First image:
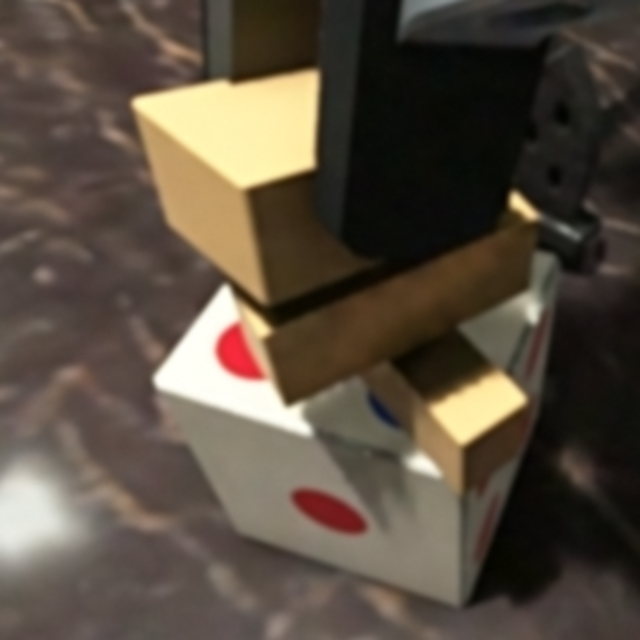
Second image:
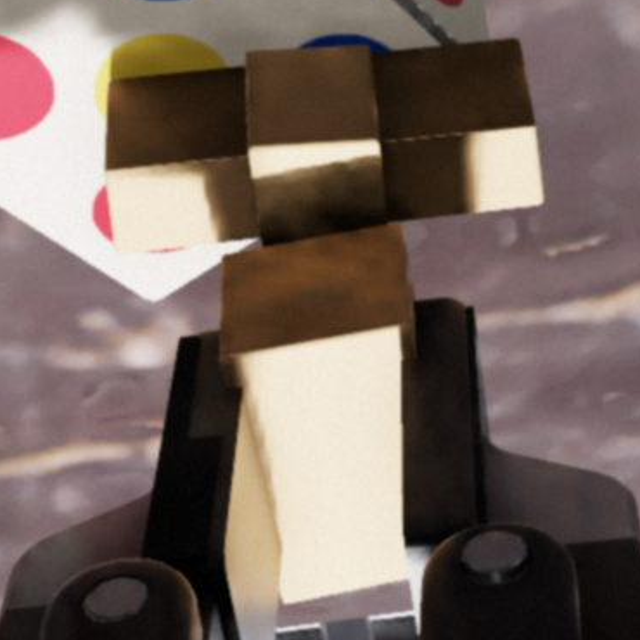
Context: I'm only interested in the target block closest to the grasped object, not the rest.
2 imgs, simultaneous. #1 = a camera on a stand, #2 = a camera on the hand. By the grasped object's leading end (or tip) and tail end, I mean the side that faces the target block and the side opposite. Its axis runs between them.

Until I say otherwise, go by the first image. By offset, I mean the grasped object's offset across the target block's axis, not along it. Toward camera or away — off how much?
2 mm toward the camera.
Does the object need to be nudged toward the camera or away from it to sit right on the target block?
Away from it
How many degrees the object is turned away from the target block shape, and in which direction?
4° counterclockwise
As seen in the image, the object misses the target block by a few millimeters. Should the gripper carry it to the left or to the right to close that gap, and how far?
To the right, 4 mm
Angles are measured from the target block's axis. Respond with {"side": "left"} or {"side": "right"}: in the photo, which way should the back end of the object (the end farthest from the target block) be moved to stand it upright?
{"side": "left"}
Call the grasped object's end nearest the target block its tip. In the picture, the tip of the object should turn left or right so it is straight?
right
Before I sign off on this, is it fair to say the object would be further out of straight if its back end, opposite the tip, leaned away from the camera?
Yes
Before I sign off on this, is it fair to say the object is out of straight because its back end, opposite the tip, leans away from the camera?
Yes
